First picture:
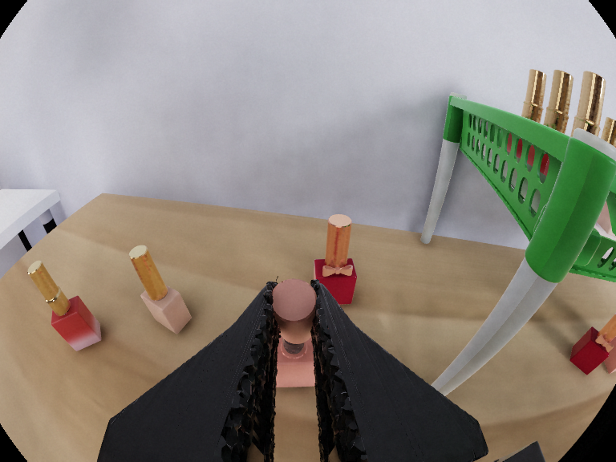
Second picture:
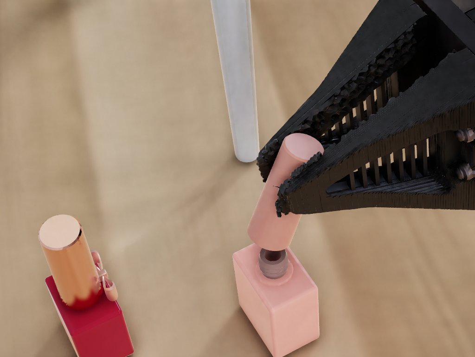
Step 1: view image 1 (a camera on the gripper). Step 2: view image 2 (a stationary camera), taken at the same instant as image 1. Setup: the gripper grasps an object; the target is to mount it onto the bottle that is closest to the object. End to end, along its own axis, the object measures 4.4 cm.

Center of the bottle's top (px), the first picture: (293, 337)
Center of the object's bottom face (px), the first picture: (296, 326)
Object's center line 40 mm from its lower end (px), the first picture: (293, 303)
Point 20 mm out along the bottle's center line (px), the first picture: (291, 315)
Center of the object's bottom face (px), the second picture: (269, 234)
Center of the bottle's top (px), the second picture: (272, 253)
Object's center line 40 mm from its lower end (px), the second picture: (301, 154)
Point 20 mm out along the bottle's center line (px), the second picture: (269, 222)
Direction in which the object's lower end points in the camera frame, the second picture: [-0.26, 0.73, 0.64]
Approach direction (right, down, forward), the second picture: [0.08, 0.62, 0.78]
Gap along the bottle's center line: 10 mm
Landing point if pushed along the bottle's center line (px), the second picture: (270, 249)
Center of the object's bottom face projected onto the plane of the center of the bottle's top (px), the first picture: (297, 337)

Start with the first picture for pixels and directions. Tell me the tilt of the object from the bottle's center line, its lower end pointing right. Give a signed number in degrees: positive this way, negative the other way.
+1.1

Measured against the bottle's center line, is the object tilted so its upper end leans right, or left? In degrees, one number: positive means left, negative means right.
+1.1

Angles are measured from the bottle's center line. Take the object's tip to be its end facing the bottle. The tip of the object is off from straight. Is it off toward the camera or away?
away

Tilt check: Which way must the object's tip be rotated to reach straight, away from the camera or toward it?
The tip must be rotated 21.8° toward the camera.

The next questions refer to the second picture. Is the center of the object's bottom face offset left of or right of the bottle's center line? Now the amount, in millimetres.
Left, 1 mm

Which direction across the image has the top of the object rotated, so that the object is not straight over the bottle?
Right
